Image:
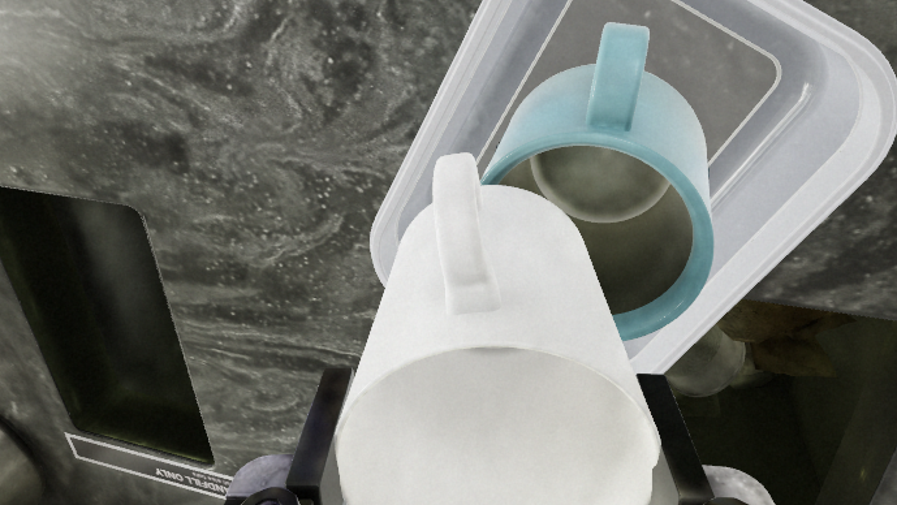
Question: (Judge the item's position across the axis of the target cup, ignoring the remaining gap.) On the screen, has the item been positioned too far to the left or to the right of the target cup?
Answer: It has been positioned too far to the left.

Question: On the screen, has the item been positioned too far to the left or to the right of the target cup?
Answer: It has been positioned too far to the left.

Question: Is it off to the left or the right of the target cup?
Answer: left

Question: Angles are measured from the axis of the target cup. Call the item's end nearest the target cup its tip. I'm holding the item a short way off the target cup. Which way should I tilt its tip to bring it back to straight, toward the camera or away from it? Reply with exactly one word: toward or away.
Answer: toward

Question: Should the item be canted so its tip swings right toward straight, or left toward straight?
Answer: Right

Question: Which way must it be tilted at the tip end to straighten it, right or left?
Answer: right

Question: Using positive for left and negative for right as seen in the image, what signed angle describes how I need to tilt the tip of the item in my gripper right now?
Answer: -13°

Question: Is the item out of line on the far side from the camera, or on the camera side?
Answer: On the far side from the camera, 14 mm.

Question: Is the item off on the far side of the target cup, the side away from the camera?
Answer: Yes
